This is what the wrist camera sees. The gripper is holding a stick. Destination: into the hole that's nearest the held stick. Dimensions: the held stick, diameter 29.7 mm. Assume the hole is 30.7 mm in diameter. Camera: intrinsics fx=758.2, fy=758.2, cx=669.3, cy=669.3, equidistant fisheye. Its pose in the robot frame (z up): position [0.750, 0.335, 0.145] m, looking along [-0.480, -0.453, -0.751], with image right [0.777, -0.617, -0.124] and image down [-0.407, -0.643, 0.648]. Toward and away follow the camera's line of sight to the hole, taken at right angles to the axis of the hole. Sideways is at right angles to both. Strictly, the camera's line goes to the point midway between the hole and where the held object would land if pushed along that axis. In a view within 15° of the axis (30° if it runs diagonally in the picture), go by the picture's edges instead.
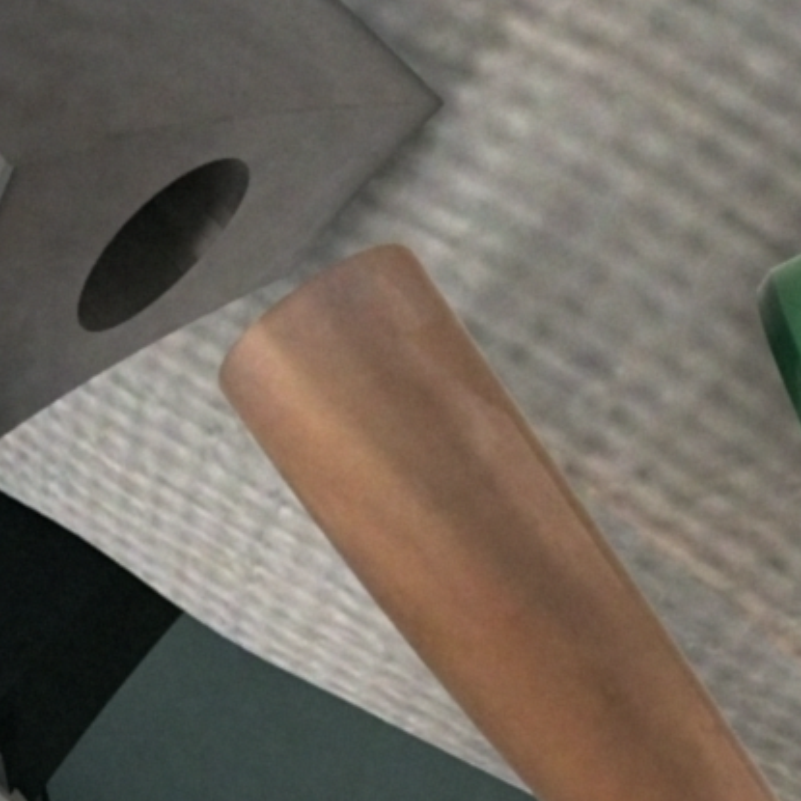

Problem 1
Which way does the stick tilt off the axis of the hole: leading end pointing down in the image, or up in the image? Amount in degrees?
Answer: 9° up

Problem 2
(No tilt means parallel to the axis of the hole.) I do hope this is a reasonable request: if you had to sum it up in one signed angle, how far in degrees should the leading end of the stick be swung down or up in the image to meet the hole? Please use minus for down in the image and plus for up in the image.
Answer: -9°

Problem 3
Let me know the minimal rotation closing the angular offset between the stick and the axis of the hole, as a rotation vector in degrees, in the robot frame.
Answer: [6, 0, 6]

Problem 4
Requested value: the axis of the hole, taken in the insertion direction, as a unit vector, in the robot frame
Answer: [0.00, 1.00, 0.00]

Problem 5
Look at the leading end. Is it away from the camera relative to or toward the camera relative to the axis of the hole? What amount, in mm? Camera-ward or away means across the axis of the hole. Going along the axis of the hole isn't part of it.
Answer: 4.9 mm toward

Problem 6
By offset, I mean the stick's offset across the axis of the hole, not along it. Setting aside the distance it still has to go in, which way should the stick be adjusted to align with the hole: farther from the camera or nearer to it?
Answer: Farther

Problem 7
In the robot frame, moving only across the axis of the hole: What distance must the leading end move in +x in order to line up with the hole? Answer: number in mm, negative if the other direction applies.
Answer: -9.2
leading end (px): x=308, y=308
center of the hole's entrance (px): x=164, y=246
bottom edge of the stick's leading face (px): x=214, y=380
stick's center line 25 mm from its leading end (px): x=415, y=463
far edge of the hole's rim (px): x=191, y=269
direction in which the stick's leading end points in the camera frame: [-0.51, -0.75, -0.42]
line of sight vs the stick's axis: 77°
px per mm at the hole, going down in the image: 7.6
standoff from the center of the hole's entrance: 23.1 mm
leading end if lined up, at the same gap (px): x=269, y=356
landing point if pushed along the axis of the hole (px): x=198, y=194
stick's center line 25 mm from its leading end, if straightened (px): x=438, y=444
